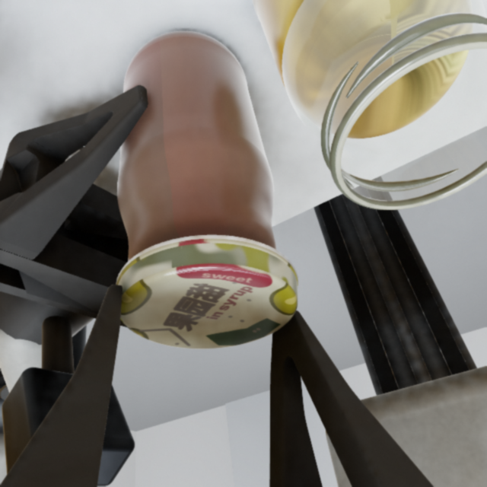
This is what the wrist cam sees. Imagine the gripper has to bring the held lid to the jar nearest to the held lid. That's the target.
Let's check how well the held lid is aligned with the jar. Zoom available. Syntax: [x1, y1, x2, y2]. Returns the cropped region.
[110, 140, 360, 390]
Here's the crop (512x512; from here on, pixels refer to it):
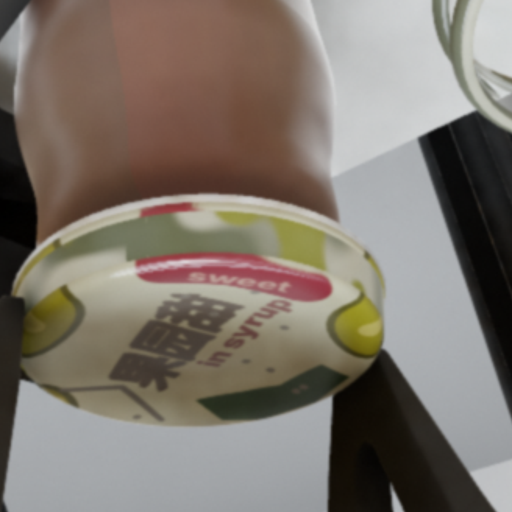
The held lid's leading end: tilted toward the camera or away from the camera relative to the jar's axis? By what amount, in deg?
0.7 degrees toward
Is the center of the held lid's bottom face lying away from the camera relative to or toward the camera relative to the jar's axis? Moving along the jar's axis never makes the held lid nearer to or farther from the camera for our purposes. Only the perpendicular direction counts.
toward
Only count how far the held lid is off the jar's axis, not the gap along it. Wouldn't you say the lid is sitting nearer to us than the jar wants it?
Yes
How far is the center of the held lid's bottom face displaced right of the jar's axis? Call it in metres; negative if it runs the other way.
+0.0007
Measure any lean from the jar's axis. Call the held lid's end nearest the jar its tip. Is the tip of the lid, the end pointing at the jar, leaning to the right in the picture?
Yes
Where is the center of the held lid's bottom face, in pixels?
(202, 303)
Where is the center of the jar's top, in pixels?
(195, 270)
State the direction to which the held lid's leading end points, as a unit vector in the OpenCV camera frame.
[-0.07, -0.80, 0.60]
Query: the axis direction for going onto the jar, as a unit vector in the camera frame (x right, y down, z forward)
[-0.14, -0.79, 0.60]
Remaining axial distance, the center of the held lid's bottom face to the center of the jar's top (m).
0.0103 m
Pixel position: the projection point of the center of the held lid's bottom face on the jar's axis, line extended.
(200, 321)
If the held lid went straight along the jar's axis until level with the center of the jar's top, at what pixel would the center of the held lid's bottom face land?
(196, 251)
